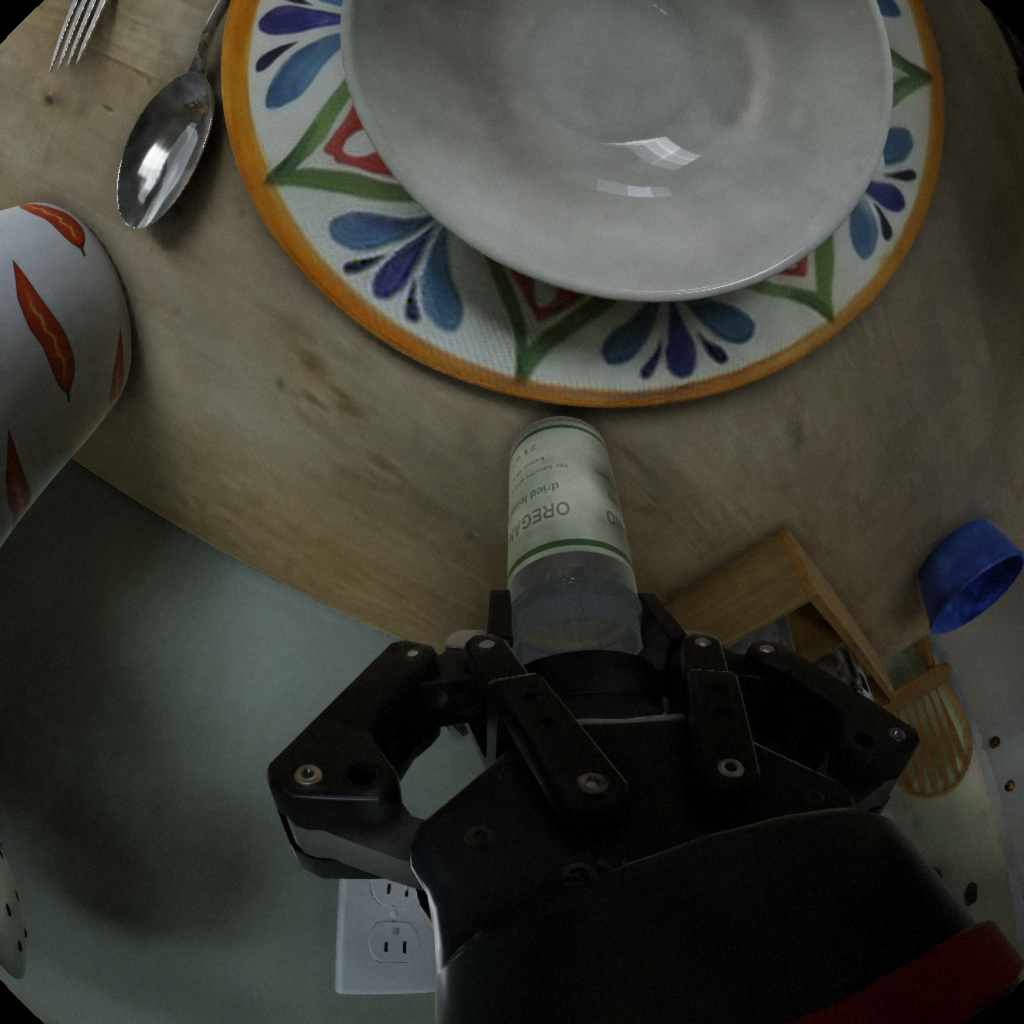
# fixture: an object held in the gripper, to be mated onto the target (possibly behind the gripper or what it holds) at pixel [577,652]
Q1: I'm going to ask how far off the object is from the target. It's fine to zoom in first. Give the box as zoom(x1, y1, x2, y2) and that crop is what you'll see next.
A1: zoom(430, 530, 700, 800)
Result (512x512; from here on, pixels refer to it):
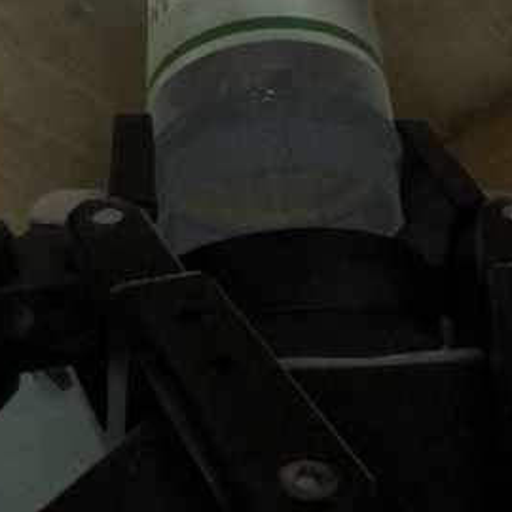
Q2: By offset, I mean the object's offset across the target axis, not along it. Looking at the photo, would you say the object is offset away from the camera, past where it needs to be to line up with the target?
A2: Yes
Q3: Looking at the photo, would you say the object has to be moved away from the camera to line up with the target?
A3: No
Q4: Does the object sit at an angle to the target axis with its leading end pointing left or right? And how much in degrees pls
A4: 0°
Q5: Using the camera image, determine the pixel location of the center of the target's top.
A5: (279, 231)
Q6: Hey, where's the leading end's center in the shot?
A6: (286, 298)
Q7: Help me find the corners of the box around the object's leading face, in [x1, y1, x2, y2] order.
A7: [136, 226, 433, 353]
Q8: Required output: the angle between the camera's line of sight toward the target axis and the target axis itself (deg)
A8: 61°
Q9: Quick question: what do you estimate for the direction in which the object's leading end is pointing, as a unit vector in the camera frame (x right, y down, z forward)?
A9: [-0.01, -0.69, 0.72]
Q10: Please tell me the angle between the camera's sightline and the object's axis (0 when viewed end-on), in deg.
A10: 65°
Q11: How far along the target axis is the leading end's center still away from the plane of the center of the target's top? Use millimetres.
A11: 12 mm
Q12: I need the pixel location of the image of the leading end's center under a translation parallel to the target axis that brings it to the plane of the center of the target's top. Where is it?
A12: (280, 239)
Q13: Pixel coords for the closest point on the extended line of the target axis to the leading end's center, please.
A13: (284, 291)
